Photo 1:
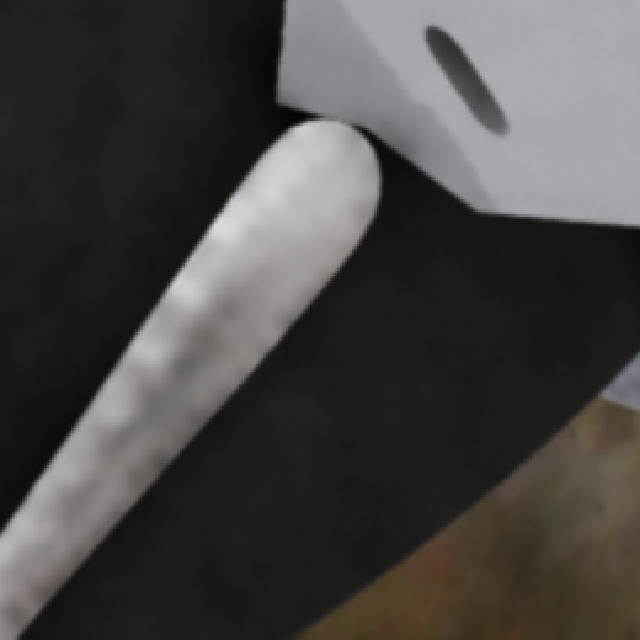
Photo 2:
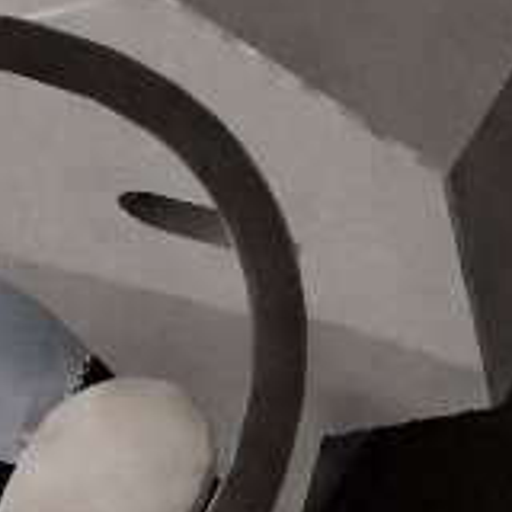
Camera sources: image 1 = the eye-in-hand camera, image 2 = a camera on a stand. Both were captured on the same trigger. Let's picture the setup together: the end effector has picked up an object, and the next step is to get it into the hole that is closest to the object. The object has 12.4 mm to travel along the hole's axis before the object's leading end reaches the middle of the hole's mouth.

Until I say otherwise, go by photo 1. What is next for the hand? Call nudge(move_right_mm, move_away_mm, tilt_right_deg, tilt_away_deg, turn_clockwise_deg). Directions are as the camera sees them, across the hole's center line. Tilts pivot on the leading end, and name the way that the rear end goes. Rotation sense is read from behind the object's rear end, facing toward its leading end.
nudge(8.0, -9.2, 1, -7, 0)
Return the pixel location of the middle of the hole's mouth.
[468, 83]
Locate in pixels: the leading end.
[362, 137]
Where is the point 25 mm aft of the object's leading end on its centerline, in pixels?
[259, 270]
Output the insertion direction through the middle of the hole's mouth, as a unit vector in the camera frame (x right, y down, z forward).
[0.56, -0.72, 0.41]
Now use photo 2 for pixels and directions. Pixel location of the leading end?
[159, 383]
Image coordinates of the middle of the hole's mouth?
[209, 226]
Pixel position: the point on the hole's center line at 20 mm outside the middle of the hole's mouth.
[120, 362]
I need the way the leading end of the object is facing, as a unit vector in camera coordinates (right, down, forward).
[0.40, -0.79, 0.45]
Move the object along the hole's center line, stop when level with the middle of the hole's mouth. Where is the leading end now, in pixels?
[213, 299]
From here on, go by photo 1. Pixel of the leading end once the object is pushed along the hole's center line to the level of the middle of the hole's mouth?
[404, 81]
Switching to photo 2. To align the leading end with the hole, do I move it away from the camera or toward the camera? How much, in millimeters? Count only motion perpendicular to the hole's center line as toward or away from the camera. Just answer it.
11.3 mm toward
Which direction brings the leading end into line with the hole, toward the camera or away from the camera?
toward
